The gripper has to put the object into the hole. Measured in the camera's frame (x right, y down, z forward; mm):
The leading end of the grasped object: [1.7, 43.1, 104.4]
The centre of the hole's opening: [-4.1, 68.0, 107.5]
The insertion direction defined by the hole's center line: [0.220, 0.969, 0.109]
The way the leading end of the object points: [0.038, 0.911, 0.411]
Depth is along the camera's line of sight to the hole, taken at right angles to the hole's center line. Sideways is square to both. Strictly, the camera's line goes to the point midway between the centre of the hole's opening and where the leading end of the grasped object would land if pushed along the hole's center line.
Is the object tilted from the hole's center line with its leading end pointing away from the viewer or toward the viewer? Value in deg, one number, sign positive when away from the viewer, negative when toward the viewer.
19

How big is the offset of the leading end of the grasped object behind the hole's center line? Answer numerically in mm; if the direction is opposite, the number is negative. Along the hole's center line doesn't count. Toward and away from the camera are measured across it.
-2.0

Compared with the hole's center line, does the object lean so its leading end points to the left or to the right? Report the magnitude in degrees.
7° left

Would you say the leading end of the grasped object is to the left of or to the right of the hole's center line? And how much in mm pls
11.0 mm right
